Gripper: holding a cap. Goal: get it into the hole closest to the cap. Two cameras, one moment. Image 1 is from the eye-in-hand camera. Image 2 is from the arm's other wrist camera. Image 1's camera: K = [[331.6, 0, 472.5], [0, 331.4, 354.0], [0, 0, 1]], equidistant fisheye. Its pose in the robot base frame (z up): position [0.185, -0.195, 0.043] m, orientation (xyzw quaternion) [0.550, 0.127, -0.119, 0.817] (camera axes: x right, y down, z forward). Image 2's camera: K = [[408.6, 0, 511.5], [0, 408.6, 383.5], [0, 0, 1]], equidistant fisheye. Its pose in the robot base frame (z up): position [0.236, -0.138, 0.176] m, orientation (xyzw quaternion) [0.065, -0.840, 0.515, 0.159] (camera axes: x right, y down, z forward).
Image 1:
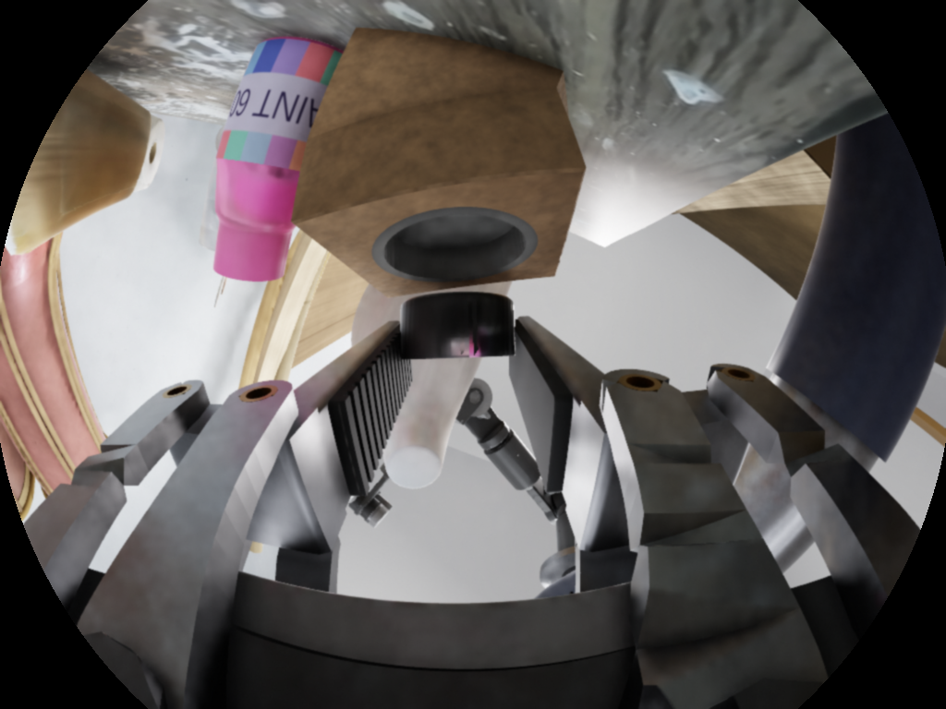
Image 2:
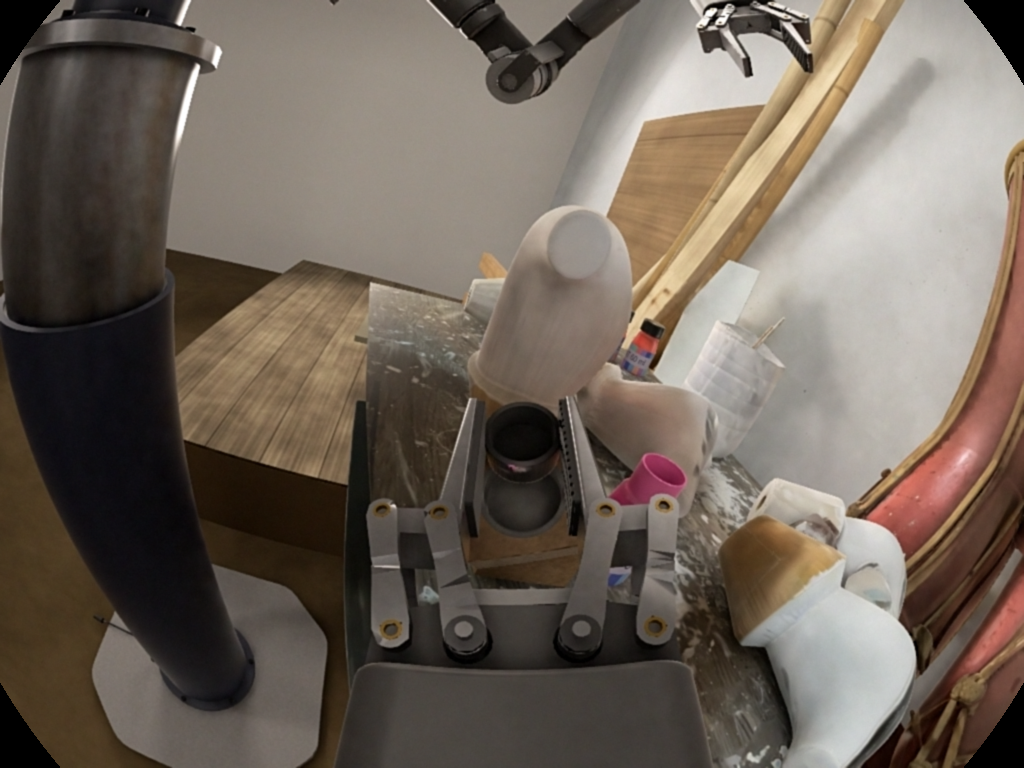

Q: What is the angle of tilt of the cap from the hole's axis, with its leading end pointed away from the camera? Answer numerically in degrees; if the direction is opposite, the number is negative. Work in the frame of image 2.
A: -7

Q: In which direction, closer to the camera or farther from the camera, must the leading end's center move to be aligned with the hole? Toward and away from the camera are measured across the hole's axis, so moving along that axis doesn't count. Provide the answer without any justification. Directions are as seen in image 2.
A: Closer

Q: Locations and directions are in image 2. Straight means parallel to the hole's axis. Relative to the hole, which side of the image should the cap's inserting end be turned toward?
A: Right

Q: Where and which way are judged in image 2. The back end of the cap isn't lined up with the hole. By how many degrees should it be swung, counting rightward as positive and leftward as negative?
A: -4°
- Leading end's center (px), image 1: [456, 301]
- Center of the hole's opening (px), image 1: [455, 252]
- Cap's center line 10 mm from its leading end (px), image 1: [457, 333]
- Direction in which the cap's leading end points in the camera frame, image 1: [-0.04, -1.00, 0.00]
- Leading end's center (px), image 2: [523, 452]
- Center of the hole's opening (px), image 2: [522, 494]
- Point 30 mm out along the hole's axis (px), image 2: [517, 472]
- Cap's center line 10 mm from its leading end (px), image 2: [522, 441]
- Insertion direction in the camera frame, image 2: [0.09, 0.54, 0.84]
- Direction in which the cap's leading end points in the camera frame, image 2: [0.04, 0.65, 0.76]
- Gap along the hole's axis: 8.0 mm
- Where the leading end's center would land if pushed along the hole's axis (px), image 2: [524, 458]
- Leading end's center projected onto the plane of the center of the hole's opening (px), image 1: [455, 278]
